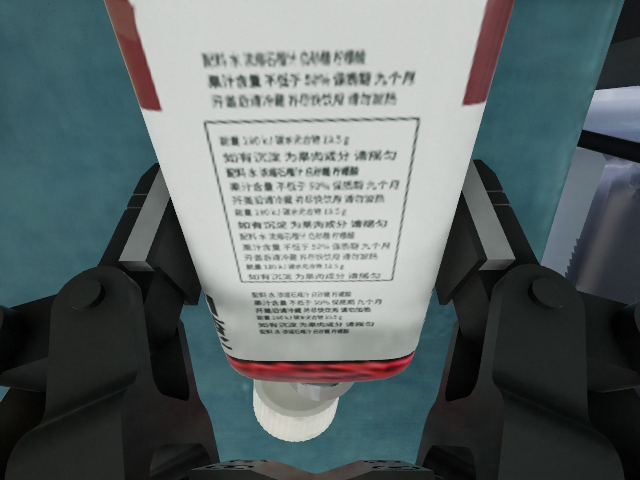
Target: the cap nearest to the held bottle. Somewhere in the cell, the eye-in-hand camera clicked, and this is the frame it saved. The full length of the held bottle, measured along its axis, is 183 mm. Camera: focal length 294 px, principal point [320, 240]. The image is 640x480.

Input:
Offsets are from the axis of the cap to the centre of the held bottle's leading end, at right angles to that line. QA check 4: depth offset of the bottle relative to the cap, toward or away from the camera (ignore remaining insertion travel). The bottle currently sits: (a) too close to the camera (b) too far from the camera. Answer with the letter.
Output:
b

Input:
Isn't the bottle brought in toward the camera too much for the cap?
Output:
No

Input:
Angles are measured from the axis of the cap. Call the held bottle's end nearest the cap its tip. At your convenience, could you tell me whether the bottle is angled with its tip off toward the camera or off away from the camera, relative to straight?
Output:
Away

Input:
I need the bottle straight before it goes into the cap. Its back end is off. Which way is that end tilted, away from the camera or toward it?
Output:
Toward the camera.

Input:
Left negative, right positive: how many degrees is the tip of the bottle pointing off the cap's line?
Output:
7°

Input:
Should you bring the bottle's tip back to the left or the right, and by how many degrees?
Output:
The left, 7°

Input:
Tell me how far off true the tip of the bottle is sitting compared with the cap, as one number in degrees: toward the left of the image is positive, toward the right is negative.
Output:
-7°

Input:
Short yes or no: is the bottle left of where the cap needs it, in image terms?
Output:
No

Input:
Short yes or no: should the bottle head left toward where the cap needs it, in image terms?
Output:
Yes
